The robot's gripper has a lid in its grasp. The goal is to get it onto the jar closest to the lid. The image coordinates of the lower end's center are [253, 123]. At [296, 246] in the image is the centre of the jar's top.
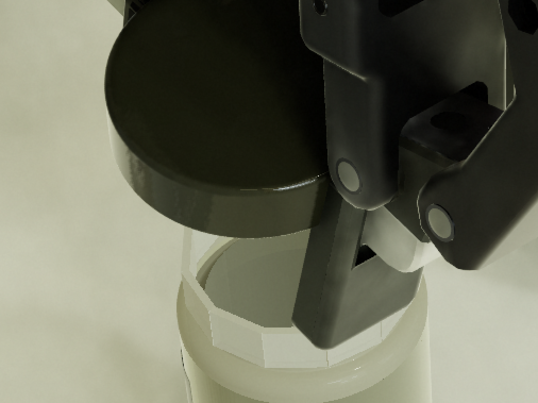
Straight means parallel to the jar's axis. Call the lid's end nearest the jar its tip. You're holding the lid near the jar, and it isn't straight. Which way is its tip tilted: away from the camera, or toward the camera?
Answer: away

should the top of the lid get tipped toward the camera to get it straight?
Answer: no

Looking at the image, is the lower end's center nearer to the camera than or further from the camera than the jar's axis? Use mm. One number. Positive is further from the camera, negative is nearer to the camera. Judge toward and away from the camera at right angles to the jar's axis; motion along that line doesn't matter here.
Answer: -3

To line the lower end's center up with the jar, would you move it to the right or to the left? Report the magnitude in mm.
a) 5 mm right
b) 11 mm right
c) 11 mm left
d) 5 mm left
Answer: a

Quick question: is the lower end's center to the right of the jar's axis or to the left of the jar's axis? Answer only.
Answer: Left
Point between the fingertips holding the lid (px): [260, 234]
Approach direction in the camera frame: [0.06, 0.67, 0.74]
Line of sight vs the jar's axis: 43 degrees
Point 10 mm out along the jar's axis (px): [292, 204]
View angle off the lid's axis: 39 degrees
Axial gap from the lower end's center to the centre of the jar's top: 32 mm
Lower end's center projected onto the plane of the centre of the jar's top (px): [268, 264]
